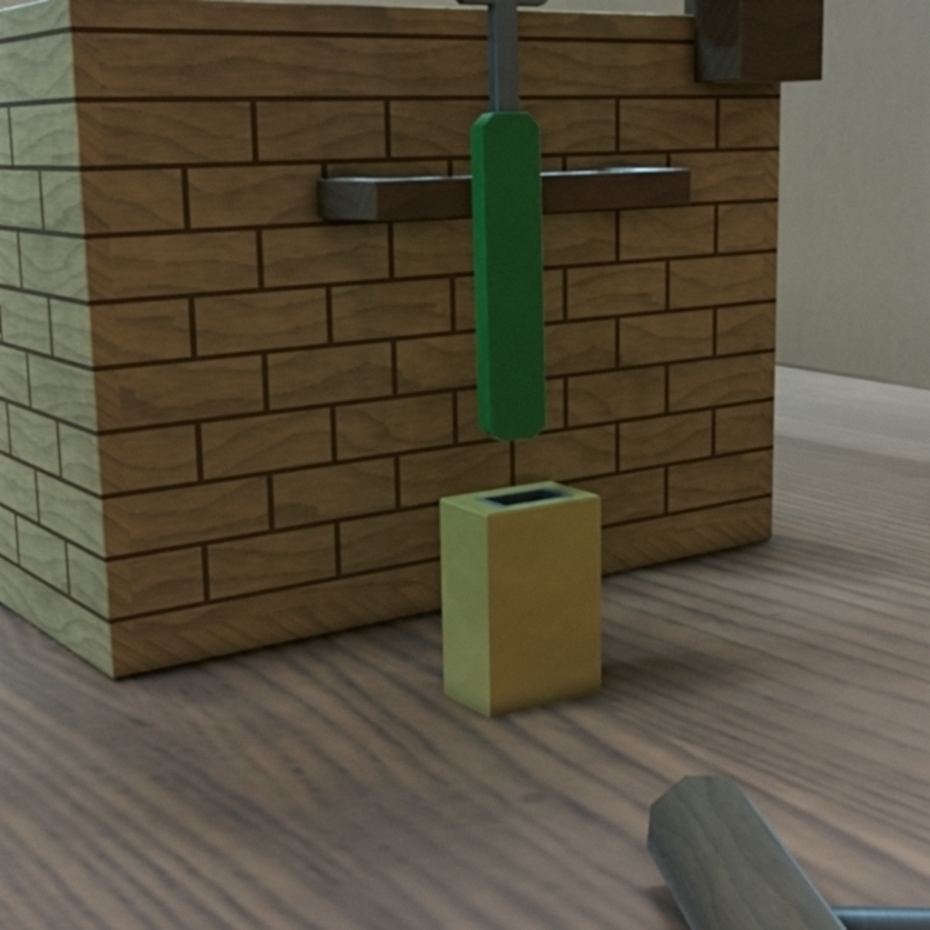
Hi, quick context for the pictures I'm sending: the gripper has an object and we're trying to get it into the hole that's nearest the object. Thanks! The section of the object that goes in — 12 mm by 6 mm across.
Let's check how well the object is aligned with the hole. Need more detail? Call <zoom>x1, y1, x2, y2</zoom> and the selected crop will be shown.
<zoom>340, 180, 720, 560</zoom>
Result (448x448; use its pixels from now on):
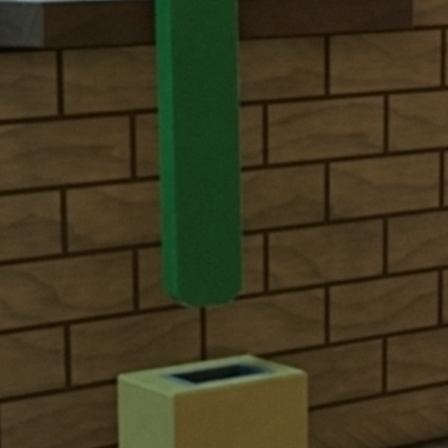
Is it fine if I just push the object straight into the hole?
No. Swing the object's rear end 3° toward the viewer, pivoting on its lower end. Roll it 10° anticlockwise, as seen from its rear end. Move the object 2.2 mm to the right and 3.9 mm toward the viewer. Then guide it straight in.
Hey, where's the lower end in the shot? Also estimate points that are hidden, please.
[203, 303]
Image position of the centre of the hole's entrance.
[217, 373]
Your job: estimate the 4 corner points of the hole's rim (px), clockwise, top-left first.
[168, 375], [238, 364], [266, 372], [195, 384]
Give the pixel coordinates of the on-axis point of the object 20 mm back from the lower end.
[200, 182]
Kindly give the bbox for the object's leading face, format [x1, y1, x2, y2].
[168, 299, 238, 308]
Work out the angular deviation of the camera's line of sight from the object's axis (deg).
83
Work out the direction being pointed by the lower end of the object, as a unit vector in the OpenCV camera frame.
[0.03, 0.99, 0.15]
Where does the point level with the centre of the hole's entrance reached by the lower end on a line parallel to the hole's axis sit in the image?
[204, 368]
